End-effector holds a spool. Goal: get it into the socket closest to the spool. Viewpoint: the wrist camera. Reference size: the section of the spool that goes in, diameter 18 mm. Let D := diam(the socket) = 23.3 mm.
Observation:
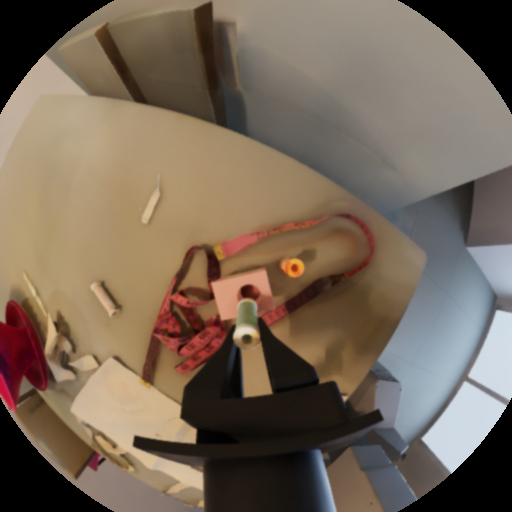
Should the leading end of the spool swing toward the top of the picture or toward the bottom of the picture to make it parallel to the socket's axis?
Down

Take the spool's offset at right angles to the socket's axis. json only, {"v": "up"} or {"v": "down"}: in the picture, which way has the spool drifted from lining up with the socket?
{"v": "down"}

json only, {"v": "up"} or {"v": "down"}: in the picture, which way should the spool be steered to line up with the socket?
{"v": "up"}

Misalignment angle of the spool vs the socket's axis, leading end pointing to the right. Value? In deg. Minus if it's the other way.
-3

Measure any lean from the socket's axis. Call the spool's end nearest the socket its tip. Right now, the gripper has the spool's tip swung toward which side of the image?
Left

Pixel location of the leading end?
(247, 306)

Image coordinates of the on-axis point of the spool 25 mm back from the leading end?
(247, 318)

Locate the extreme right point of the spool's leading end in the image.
(257, 306)

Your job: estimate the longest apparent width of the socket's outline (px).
24 px

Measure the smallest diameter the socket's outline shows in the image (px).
23 px

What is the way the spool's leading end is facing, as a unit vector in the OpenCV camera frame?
[-0.03, -0.14, 0.99]

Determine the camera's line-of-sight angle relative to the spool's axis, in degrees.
22°

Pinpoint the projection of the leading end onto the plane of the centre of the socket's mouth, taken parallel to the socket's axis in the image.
(248, 303)

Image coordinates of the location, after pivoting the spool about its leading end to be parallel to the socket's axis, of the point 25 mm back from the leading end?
(245, 314)
